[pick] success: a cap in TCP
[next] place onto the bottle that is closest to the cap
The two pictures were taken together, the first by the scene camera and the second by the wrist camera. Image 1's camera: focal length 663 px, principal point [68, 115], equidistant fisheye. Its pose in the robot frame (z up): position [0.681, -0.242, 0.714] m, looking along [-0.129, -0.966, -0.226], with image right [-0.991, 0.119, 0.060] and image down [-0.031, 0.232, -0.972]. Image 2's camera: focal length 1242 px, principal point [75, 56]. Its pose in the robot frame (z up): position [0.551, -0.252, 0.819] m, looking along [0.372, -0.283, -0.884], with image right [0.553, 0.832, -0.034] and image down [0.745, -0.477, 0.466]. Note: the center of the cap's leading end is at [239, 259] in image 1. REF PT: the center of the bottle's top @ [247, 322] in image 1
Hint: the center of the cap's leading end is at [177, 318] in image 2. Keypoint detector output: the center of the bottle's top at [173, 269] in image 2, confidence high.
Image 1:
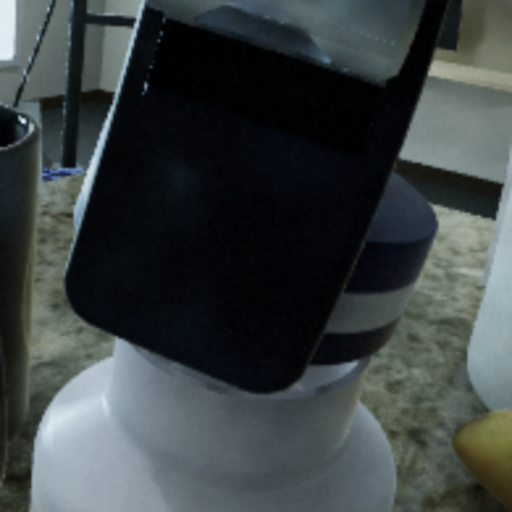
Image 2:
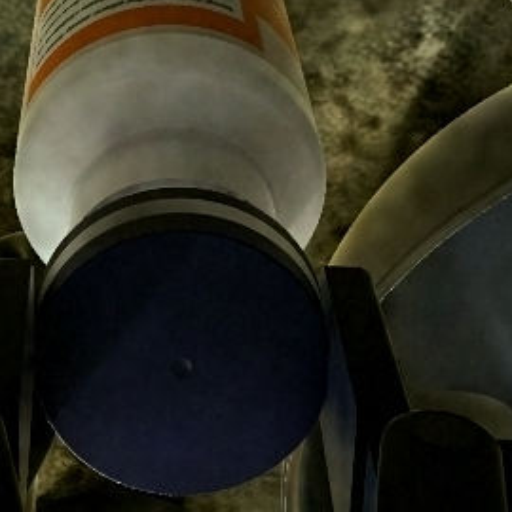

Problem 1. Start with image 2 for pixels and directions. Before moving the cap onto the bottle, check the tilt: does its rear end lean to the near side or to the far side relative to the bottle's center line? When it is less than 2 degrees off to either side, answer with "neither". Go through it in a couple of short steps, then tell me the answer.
If it were straight, the cap would be seen about 40° from end-on
It's seen about 28° from end-on
Its rear end leans 40 - 28 = 12° to the near side, so its leading end points to the far side
Final answer: Near side
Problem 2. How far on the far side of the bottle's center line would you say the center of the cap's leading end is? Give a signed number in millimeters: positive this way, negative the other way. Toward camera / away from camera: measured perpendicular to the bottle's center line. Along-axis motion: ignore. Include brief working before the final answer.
Image 2: leading end at [177, 318], bottle at [173, 269]
Image 1: leading end at [239, 259], bottle at [247, 322]
Let g be the gap along the axis, d the offset away from image 2's camera, and s the offset to the right in image 2
s ≈ 0.2 mm
In image 2 it looks 6.8 mm out along the axis: 0.61 g + 0.79 d = 6.8
In image 1 it looks 7.0 mm out along the axis: 0.87 g + 0.02 d - 0.48 s = 7.0
Solving: g = 8.1 mm, d = 2.4 mm
Final answer: 2.4
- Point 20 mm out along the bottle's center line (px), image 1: [274, 164]
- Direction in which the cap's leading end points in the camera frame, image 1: [-0.25, 0.92, 0.30]
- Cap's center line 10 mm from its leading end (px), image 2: [180, 354]
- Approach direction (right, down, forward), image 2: [0.03, -0.47, 0.88]
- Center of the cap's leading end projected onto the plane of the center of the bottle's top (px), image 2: [175, 282]
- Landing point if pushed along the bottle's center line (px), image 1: [228, 319]
